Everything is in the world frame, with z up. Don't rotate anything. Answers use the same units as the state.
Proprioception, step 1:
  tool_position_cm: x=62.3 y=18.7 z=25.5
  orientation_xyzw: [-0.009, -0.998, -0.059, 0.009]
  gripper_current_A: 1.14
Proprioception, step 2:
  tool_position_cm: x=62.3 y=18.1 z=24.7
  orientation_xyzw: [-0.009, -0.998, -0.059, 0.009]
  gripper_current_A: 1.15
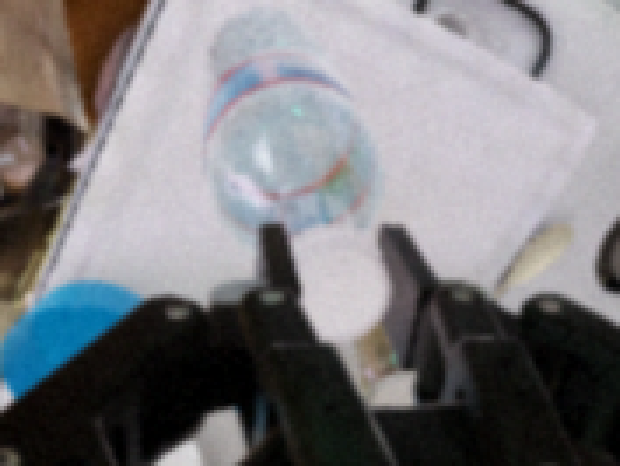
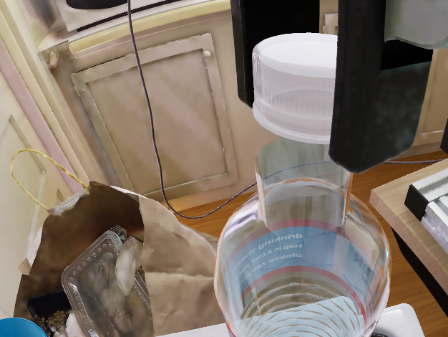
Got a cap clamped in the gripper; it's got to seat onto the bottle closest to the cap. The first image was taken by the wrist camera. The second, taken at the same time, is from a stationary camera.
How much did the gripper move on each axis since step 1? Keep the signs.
x=0.0 y=-0.6 z=-0.8
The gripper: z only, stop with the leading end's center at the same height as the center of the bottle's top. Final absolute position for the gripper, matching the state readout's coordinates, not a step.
x=62.3 y=18.1 z=23.3
